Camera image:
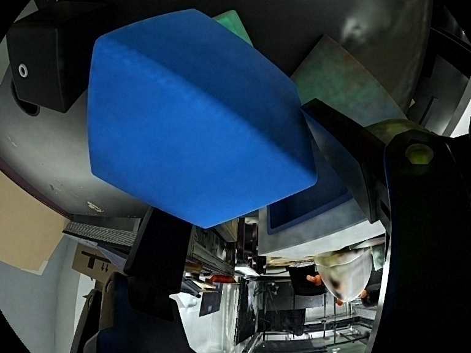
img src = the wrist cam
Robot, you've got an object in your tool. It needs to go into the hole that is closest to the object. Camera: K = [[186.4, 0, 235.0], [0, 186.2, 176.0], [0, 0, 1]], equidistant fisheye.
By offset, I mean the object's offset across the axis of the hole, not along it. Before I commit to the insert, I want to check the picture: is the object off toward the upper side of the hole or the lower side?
It's off toward the lower side in the picture.
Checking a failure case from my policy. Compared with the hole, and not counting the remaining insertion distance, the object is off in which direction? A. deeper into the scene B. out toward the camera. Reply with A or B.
B
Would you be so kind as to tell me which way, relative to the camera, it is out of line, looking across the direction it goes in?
Toward the camera
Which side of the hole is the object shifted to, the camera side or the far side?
The camera side, 19.4 mm.
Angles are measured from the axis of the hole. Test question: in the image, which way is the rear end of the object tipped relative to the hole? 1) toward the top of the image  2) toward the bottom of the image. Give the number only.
1
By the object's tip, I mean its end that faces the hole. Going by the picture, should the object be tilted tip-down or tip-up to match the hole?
tip-up
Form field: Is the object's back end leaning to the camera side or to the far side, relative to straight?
The back end leans 5° to the camera side.
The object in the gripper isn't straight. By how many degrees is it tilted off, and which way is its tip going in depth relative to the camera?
5°, tip away from the camera
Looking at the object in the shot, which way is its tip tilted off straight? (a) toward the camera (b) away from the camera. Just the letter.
b
